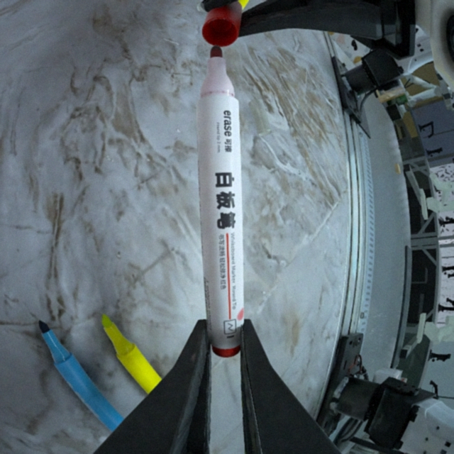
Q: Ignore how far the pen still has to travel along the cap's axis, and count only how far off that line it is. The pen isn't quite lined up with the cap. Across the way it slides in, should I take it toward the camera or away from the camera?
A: toward

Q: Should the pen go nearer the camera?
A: Yes

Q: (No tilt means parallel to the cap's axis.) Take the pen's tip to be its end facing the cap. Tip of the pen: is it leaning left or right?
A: Left.

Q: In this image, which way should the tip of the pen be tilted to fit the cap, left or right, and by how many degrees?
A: Right, 10 degrees

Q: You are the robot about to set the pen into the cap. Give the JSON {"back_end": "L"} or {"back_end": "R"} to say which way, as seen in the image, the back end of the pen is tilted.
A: {"back_end": "R"}

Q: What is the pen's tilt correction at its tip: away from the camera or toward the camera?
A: The tip needs 27° away from the camera.
